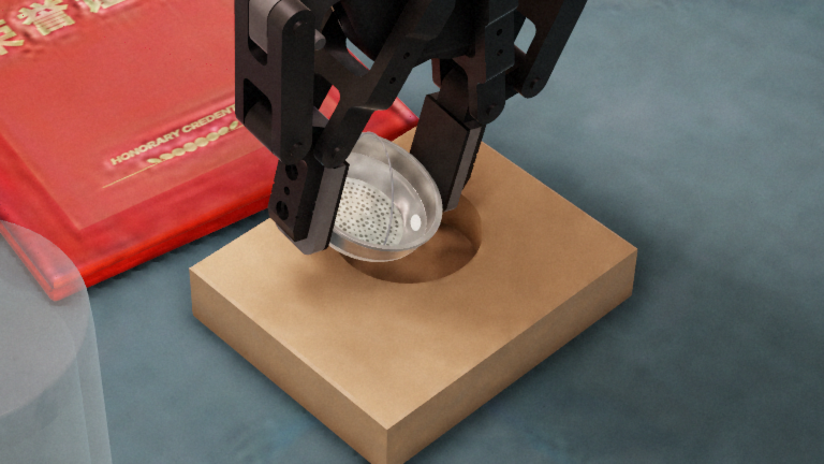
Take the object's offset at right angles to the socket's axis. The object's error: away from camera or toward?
Toward the camera.

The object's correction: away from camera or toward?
Away from the camera.

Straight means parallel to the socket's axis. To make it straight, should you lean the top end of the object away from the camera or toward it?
away

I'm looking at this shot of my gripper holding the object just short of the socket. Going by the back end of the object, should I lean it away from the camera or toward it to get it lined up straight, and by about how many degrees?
Away from the camera, 4.2°

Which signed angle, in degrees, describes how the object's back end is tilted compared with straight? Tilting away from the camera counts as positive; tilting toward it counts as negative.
-4.2°

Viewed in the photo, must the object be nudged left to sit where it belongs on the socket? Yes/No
No

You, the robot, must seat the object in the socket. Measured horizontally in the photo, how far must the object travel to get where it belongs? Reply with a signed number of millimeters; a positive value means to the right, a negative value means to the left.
+17.7 mm

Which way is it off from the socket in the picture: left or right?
Left

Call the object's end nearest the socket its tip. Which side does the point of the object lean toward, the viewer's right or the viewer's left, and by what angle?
The viewer's left, 21.0°

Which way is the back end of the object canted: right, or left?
It's canted right.

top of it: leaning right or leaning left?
right
